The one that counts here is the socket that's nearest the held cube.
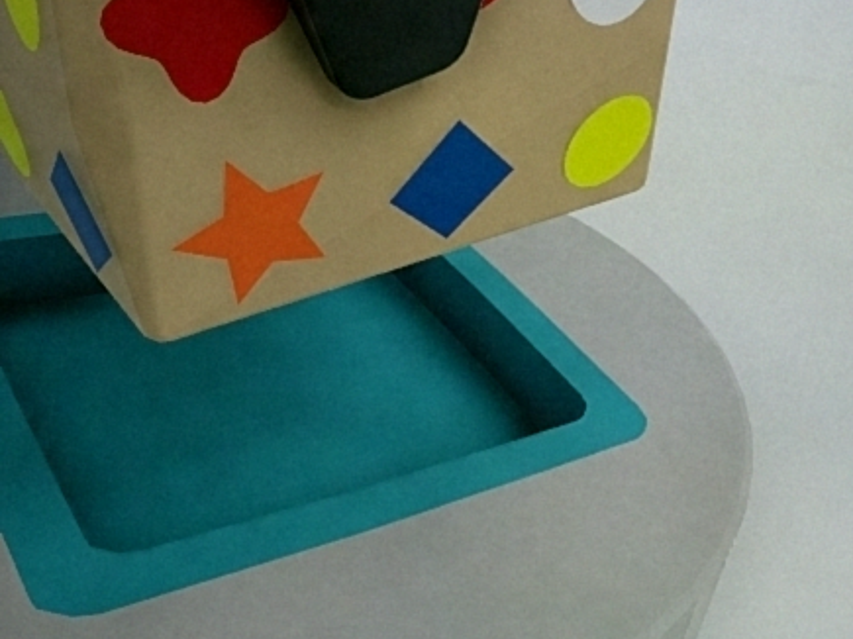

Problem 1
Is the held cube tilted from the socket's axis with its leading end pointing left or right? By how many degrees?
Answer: right, 6°

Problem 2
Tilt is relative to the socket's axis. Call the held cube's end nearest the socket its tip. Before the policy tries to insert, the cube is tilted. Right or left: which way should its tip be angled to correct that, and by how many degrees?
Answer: Left, 6 degrees

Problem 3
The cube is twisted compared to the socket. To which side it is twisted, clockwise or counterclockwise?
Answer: Counterclockwise

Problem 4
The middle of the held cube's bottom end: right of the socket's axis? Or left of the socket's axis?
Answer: right

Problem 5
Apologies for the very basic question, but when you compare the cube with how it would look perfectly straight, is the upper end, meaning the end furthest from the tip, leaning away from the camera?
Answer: No

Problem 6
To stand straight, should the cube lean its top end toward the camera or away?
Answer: away
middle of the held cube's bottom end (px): (302, 145)
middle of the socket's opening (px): (278, 330)
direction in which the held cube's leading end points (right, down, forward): [-0.13, 0.83, 0.55]
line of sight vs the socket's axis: 56°
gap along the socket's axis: 25.1 mm
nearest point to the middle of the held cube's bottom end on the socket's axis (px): (294, 145)
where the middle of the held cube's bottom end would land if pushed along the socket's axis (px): (285, 330)
